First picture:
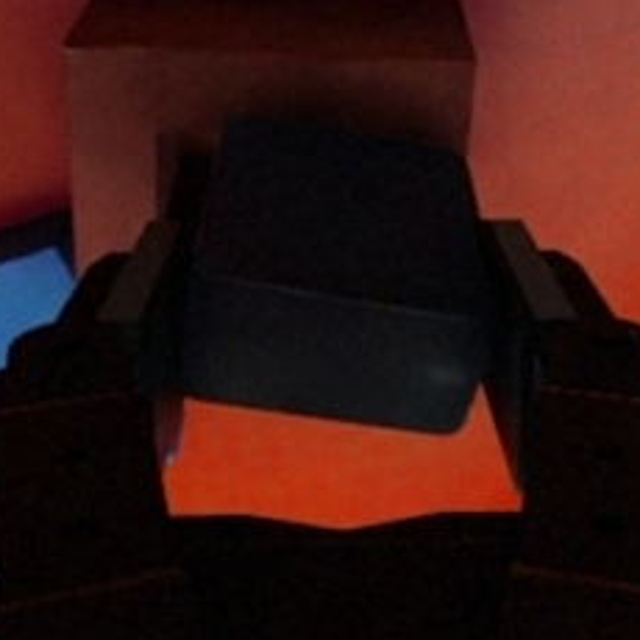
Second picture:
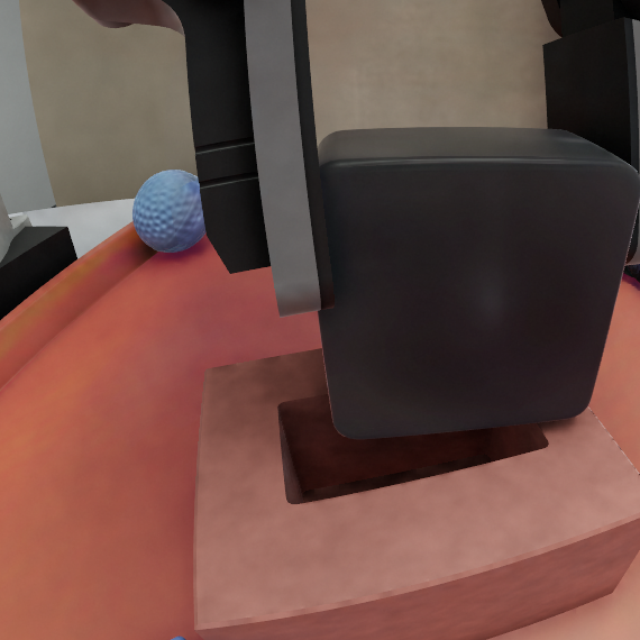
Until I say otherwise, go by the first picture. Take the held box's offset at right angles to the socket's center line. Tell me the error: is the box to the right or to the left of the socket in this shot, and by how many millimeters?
To the right, 10.0 millimeters
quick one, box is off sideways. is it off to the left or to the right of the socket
to the right
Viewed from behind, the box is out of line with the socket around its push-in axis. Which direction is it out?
Clockwise
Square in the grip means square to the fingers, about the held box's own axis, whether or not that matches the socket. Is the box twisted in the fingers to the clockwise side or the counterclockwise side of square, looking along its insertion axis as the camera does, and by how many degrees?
the clockwise side, 10.7 degrees
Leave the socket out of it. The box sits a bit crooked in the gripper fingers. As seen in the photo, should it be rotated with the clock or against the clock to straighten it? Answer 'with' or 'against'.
against
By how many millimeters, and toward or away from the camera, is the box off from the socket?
4.5 mm toward the camera.
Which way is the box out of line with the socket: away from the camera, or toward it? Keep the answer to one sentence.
It is out of line toward the camera.
